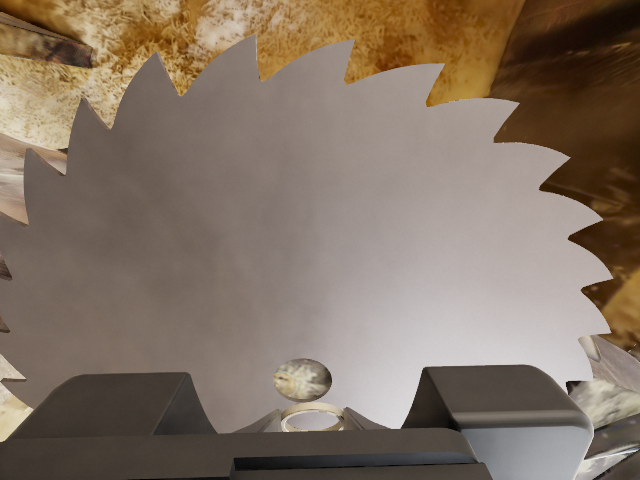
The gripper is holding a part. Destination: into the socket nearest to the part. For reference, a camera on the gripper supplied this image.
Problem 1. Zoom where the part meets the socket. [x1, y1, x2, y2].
[230, 310, 400, 480]
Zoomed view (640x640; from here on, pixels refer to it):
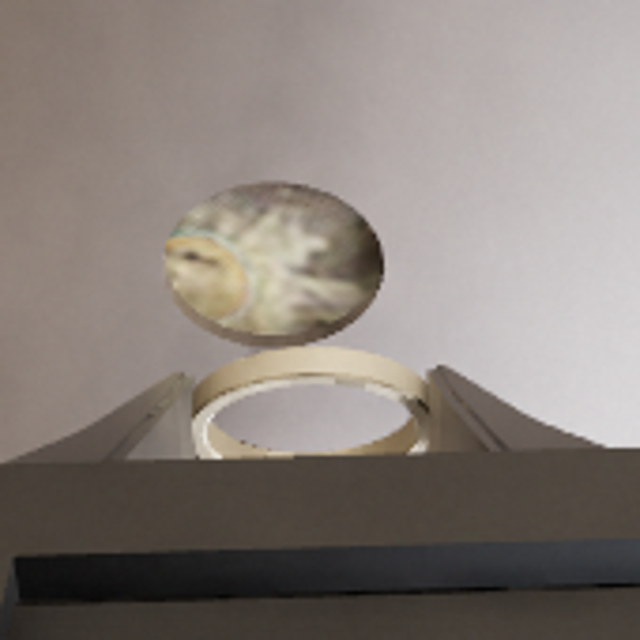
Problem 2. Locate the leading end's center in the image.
(311, 406)
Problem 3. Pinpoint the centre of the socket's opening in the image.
(273, 268)
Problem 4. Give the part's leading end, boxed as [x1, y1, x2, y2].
[188, 346, 433, 459]
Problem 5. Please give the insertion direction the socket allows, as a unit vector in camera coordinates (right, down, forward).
[-0.02, -0.39, 0.92]
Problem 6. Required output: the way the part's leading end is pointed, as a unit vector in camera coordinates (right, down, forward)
[-0.03, -0.60, 0.80]
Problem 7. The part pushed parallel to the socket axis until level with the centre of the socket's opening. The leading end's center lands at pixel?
(311, 281)
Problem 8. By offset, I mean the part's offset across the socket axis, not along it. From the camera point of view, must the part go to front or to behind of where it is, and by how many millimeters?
To front, 2.4 mm
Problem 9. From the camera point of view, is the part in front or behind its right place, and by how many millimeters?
Behind, 2.4 mm
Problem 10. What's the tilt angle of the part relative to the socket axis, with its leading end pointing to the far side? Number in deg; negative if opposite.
-14.1
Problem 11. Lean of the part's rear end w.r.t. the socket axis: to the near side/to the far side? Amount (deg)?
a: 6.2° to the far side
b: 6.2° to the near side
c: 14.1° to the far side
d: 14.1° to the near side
c
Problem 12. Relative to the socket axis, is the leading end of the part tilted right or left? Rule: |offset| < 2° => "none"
none
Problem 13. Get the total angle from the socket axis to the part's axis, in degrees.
14.1°
